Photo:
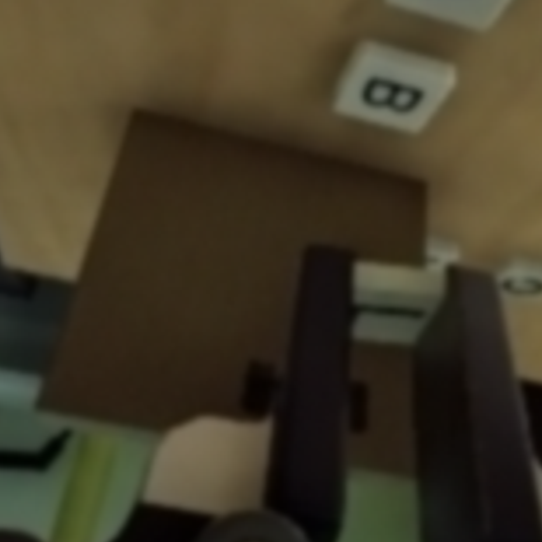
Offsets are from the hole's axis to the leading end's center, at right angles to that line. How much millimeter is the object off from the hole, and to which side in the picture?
3 mm to the right
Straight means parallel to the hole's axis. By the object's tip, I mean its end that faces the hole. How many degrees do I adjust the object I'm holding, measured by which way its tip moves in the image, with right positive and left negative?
-7°
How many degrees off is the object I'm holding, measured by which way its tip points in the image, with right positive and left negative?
7°
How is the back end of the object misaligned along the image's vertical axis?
Tilted up
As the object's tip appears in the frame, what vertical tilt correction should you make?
Tip tilted up
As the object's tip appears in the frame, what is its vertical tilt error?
Tip tilted down
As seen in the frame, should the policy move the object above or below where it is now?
Below
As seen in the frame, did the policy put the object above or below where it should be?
Above
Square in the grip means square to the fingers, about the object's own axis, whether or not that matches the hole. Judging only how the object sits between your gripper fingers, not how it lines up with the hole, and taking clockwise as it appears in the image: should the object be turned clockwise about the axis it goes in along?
Yes
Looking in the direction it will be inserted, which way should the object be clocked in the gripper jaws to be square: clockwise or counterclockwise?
Clockwise
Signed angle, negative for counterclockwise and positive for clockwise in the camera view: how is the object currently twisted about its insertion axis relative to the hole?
-4°
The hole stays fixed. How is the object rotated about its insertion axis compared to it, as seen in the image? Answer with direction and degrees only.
counterclockwise 4 degrees
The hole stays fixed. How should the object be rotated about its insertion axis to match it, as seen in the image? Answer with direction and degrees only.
clockwise 4 degrees
